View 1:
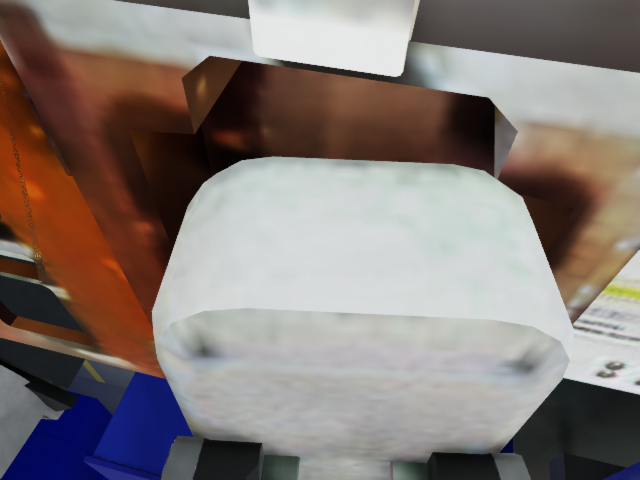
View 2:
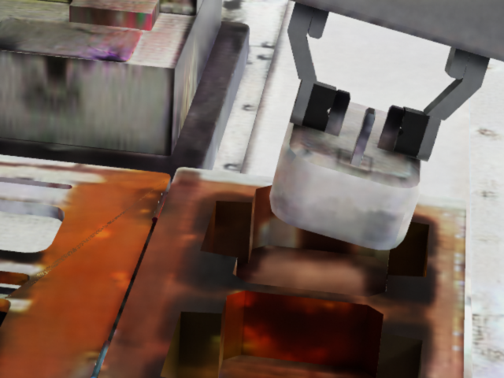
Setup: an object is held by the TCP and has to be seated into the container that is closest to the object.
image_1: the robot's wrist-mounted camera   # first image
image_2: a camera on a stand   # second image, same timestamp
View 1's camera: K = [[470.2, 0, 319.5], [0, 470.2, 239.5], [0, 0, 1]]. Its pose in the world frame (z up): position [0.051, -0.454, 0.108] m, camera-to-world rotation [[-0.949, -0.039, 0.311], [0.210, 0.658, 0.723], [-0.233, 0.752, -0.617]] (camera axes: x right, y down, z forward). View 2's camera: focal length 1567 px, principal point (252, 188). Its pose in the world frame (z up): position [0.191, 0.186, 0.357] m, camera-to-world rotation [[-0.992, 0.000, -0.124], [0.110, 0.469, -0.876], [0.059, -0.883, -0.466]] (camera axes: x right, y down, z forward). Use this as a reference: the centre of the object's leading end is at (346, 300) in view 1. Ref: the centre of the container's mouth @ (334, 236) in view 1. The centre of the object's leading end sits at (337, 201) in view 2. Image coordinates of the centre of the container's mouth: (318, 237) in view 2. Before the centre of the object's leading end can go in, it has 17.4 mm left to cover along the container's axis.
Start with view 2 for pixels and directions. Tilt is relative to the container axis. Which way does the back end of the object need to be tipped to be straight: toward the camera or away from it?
The back end needs to be tipped toward the camera.
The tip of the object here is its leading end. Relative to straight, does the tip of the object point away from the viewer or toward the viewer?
toward
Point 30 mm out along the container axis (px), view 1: (302, 348)
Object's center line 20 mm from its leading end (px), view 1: (346, 389)
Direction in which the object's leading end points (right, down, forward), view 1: [0.04, -0.73, 0.68]
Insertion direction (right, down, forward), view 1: [0.23, -0.75, 0.62]
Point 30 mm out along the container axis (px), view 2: (324, 173)
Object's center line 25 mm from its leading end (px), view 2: (354, 147)
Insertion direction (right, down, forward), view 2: [-0.06, 0.88, 0.47]
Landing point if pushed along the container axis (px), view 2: (334, 238)
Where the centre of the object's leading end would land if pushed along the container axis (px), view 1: (361, 239)
